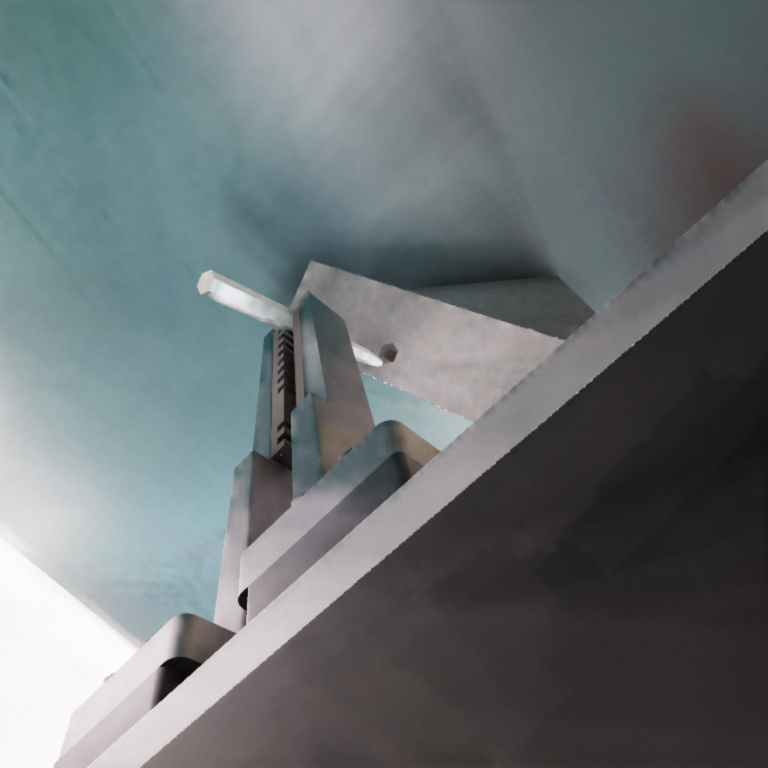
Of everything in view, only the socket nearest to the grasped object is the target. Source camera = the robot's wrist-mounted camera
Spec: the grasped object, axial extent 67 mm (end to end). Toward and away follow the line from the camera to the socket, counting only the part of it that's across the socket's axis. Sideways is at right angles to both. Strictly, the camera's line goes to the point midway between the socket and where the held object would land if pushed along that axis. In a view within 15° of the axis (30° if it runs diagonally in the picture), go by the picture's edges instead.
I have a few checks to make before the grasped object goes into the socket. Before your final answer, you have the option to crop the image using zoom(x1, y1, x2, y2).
zoom(320, 310, 420, 410)
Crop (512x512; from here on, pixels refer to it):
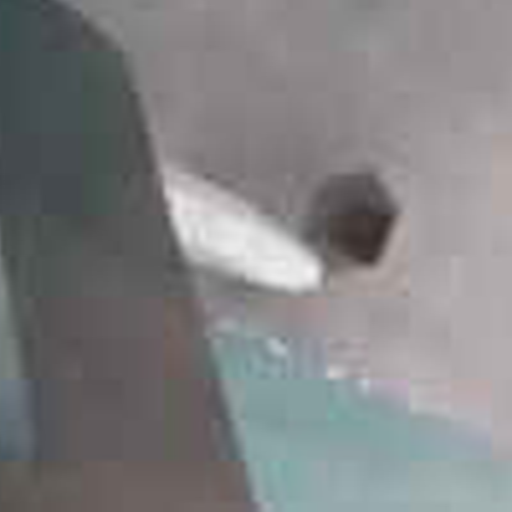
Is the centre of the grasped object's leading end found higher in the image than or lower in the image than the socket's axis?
Lower
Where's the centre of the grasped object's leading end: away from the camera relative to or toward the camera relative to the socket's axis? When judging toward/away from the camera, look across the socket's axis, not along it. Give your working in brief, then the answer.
Leading end at (305, 271), socket at (349, 221)
Gap along the axis ≈ 5.7 mm
Pushed straight in, it lands at (359, 297)
Its miss has a component of 42.4 px toward the camera
Scale that way ≈ 12.98 px/mm
Offset = 42.4 / 12.98 = 3.3 mm
Answer: Toward
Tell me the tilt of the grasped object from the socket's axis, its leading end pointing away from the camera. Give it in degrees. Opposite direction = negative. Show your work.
Leading end at (305, 271)
10 mm back along its center line: (205, 225)
If it were straight, that would be at (206, 223)
The difference has a component of 0.1 px toward the camera
At about 13.44 px/mm, that's 0.1 / 13.44 = 0.0 mm
Its back end leans asin(0.0 / 10) = 0° that way
Answer: 0
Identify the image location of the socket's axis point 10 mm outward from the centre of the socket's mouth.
(254, 173)
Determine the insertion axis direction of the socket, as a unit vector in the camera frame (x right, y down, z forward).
[0.56, 0.24, 0.79]
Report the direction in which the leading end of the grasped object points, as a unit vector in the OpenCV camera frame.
[0.56, 0.24, 0.79]
